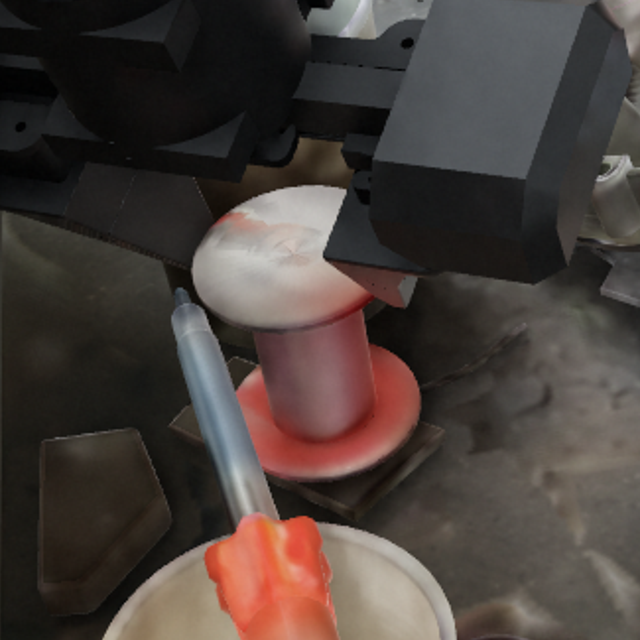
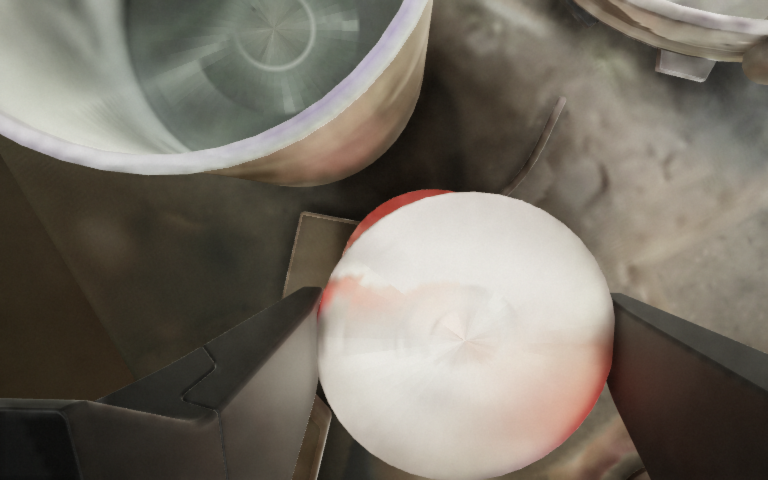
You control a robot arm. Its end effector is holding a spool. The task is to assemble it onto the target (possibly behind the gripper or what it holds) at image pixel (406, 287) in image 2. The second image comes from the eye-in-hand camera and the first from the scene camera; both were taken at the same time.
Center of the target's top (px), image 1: [301, 428]
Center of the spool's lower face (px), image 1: [324, 411]
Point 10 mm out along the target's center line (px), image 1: [295, 405]
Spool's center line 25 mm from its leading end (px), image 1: [312, 354]
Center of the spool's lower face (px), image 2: [429, 279]
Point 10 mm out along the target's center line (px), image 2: [406, 293]
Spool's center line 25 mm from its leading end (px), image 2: [438, 296]
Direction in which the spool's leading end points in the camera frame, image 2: [0.00, -0.10, 0.99]
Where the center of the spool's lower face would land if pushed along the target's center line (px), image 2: [428, 277]
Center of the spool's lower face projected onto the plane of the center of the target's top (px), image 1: [327, 424]
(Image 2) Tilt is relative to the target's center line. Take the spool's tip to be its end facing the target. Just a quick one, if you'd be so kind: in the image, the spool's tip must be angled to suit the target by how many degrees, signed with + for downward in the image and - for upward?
+2°
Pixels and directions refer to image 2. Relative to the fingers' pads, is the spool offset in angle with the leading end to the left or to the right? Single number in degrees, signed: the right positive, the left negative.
-1
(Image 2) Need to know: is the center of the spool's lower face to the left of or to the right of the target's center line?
Right
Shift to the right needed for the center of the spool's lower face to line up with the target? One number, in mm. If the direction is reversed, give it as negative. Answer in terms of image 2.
-7.1
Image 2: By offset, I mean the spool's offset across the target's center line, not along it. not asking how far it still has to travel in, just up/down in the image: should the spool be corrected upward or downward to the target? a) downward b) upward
a
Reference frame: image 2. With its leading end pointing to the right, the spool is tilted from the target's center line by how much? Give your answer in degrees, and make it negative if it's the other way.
-1
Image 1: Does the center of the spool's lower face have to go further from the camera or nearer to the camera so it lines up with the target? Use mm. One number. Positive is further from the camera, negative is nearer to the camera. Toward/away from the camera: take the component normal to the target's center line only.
0.8
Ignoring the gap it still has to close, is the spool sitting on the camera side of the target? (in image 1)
Yes
